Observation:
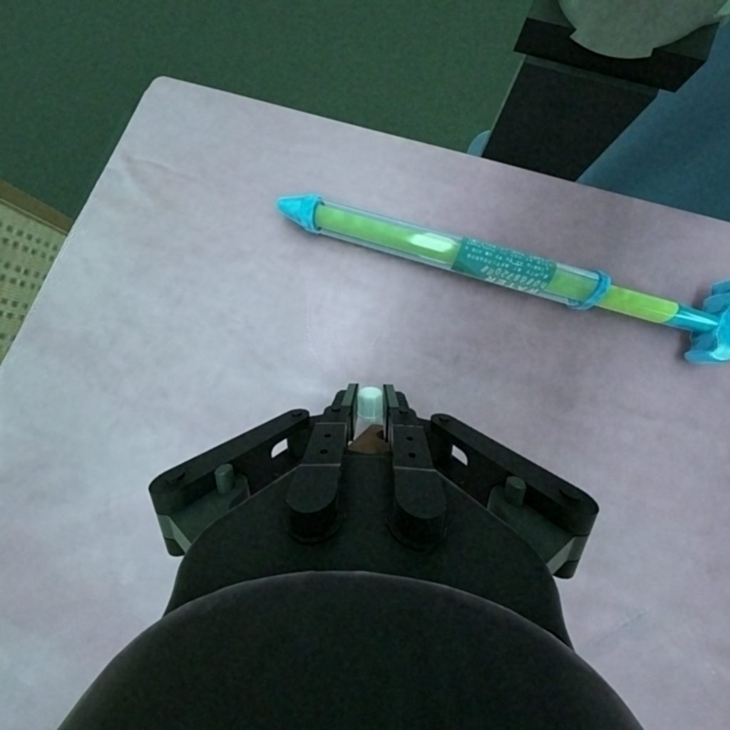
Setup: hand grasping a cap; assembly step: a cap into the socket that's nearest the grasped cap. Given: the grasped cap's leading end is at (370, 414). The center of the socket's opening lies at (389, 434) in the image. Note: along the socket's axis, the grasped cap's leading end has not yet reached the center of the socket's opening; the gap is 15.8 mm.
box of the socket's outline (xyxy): [376, 429, 402, 440]
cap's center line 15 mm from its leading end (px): (369, 394)
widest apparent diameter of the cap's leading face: 26 px
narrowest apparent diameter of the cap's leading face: 15 px
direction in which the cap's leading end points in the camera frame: [0.03, 0.93, 0.36]
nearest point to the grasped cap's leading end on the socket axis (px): (388, 412)
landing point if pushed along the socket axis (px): (371, 436)
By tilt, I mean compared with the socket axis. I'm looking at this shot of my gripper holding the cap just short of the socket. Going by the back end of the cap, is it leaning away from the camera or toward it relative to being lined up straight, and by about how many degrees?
Toward the camera, 15°
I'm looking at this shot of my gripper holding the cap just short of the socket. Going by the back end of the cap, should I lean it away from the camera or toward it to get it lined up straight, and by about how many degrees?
Away from the camera, 15°
